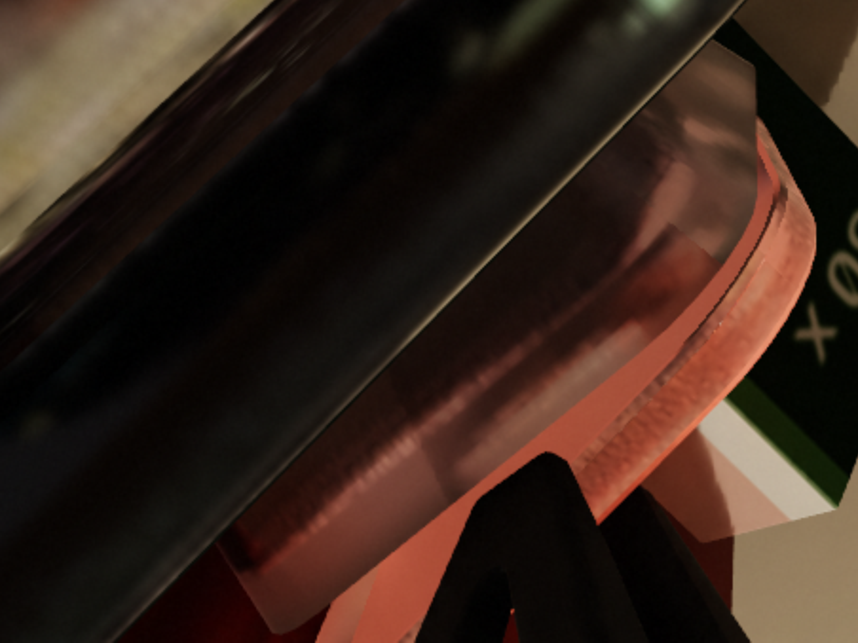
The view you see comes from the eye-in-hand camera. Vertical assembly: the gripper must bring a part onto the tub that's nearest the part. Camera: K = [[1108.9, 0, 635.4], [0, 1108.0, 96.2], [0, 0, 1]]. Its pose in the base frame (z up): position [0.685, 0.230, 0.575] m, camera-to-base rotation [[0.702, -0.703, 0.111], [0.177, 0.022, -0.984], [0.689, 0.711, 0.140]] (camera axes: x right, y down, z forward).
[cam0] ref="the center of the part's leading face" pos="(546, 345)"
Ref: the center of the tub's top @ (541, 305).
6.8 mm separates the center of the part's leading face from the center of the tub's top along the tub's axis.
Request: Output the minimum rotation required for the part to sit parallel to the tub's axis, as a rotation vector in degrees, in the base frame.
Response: [1, -4, 0]
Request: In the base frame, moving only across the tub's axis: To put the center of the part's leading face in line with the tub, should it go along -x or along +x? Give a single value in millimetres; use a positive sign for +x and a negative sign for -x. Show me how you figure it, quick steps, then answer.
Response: Move toward the bottom of the picture ≈ -4.2 mm, along [-1.00, 0.09, 0.00]
Move to the far side ≈ -5.4 mm, along [-0.09, -1.00, 0.00]
x: -4.2 × -1.0 + -5.4 × -0.09 = 4.7 mm
=> 4.7
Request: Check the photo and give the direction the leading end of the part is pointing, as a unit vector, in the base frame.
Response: [-0.07, -0.02, -1.00]
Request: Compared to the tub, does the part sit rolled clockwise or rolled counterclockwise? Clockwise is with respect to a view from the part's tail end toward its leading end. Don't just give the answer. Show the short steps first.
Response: Across its leading end, its midline runs from (354, 548) to (754, 126)
Matched to the tub, that would run from (366, 522) to (756, 139)
So it's rolled about 8° clockwise
=> Clockwise
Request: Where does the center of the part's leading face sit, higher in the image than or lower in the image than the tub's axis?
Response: Lower
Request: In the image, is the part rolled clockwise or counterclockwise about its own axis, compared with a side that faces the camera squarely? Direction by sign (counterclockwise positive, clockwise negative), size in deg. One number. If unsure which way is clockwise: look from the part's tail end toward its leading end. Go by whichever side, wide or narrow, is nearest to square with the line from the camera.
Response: 21
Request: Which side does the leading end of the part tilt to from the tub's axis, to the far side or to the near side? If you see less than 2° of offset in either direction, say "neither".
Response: neither
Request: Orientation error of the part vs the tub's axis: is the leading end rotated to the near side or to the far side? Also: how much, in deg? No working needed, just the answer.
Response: Far side, 1°
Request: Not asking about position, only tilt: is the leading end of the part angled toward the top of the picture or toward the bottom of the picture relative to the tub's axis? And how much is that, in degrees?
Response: Down, 4°
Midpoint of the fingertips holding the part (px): (562, 494)
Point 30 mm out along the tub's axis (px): (663, 423)
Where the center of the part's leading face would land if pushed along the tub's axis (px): (519, 318)
